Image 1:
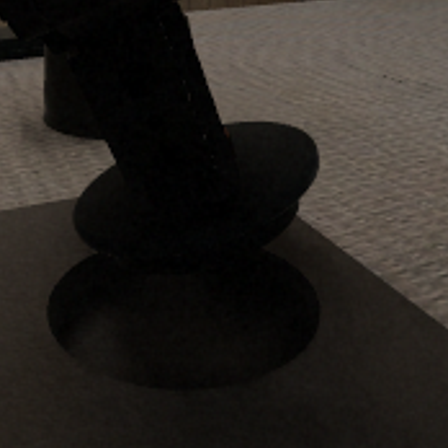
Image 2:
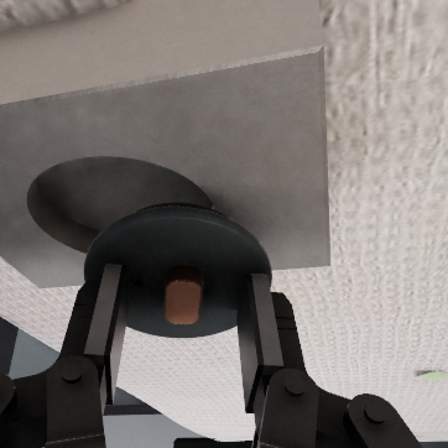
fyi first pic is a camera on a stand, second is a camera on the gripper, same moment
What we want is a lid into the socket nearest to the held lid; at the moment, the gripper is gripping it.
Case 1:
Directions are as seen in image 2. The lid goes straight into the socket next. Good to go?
Not yet. Swing the lid's back end 15.6 degrees away from the viewer, pivoting on its leading end. Shift the lid 20 mm to the left and 6 mm toward the viewer. Then guide it straight in.
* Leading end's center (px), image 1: [202, 219]
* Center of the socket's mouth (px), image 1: [182, 297]
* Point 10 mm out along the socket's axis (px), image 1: [182, 260]
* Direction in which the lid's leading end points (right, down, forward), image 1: [0.30, 0.79, 0.53]
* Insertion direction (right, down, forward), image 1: [0.03, 0.84, 0.55]
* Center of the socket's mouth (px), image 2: [122, 217]
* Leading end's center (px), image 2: [179, 257]
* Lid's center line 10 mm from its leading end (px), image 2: [177, 279]
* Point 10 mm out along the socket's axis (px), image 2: [119, 243]
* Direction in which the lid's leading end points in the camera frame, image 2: [0.03, -0.73, 0.68]
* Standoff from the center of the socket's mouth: 10 mm
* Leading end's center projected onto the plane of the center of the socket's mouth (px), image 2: [180, 231]
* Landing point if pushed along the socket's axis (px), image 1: [201, 254]

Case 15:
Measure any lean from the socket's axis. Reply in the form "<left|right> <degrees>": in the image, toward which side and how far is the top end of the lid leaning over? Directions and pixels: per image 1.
left 15.6

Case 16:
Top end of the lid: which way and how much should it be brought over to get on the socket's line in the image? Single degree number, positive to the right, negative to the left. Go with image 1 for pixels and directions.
15.6°

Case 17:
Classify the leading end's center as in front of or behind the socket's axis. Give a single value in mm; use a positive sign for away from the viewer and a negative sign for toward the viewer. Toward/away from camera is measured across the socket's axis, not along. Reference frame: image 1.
20

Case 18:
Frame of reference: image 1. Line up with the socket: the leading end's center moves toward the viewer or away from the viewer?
Toward

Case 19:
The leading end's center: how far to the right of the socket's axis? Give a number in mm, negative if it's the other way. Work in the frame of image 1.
5
